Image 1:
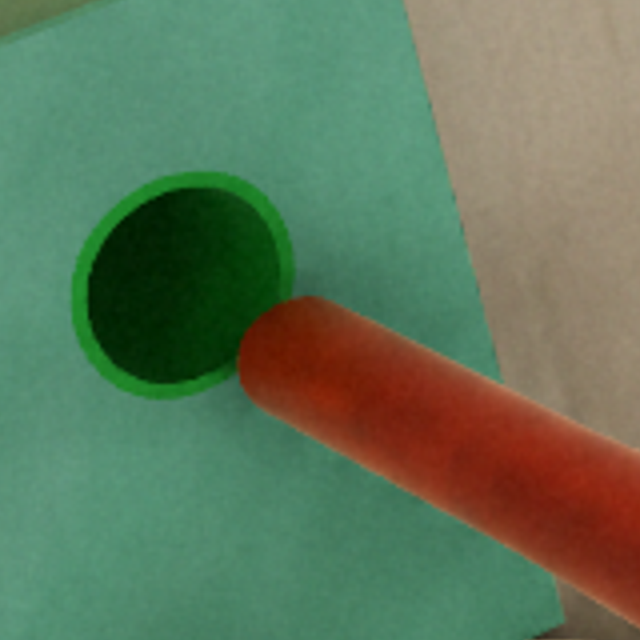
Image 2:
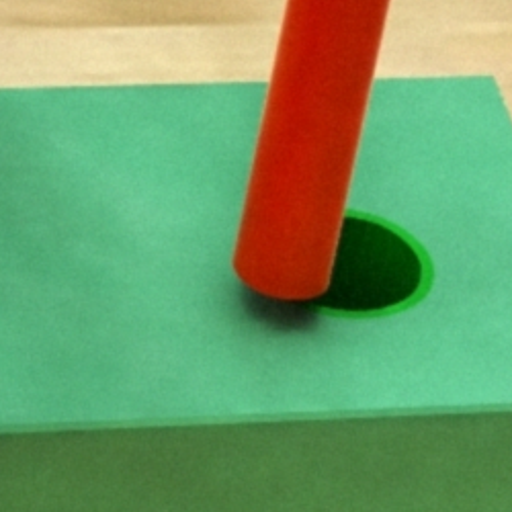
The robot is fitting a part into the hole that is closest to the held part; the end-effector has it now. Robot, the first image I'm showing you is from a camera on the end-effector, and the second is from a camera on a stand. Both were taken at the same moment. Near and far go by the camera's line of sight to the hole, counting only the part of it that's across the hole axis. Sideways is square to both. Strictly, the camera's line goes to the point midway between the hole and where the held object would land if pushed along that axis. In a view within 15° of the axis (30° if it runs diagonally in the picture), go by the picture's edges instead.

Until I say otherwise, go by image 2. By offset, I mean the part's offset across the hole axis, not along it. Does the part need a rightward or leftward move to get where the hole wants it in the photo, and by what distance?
Rightward, 6 mm
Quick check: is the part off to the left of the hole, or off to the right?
It's off to the left.
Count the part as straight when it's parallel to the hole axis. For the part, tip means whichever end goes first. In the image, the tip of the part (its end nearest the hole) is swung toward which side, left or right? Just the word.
left
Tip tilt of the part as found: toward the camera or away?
As found, the tip is tilted 4° toward the camera.
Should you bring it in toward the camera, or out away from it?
Out away from it
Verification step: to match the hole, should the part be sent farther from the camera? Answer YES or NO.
YES
